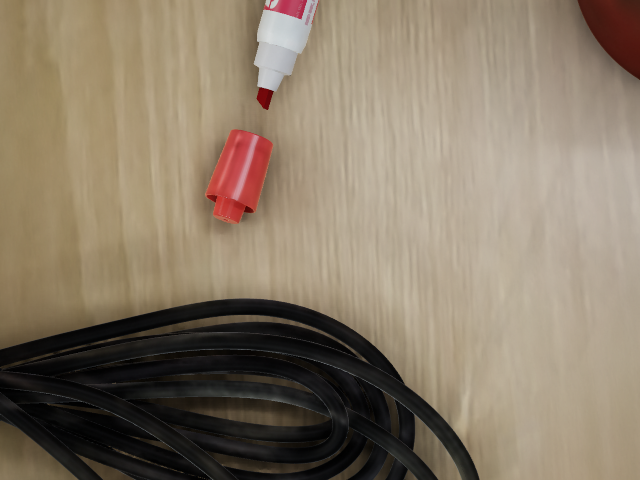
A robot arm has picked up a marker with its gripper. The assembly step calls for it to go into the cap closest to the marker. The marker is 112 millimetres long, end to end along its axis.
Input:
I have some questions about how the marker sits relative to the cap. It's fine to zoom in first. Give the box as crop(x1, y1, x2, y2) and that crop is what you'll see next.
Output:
crop(160, 0, 350, 190)
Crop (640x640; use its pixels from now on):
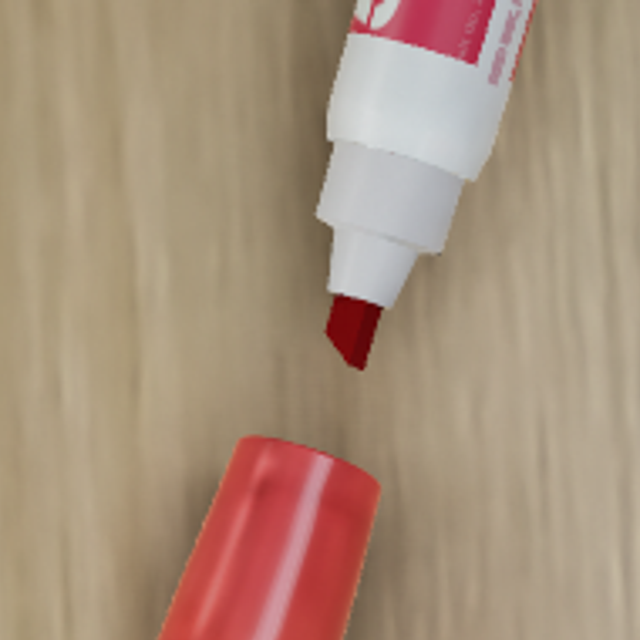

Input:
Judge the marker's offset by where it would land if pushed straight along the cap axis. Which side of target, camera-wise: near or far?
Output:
Near.

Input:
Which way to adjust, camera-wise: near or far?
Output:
Far.

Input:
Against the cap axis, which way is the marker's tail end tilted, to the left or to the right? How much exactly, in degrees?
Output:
left, 1.8°

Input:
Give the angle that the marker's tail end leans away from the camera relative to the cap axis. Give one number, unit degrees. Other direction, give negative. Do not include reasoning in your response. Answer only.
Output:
-9.9

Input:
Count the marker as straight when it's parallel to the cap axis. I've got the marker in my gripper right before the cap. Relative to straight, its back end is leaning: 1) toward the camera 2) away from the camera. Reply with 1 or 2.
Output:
1

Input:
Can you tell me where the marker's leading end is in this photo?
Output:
(346, 365)

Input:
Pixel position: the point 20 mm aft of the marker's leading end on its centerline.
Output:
(405, 167)

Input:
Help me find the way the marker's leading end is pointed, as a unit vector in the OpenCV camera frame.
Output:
[-0.28, 0.96, 0.04]

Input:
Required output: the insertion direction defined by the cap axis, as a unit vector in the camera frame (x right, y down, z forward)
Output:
[-0.30, 0.94, -0.13]

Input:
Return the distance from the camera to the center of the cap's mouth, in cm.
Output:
52.1 cm

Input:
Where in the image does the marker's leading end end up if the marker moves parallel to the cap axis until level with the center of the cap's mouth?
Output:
(318, 450)

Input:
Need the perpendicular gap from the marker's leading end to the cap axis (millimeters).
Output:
8.0 mm
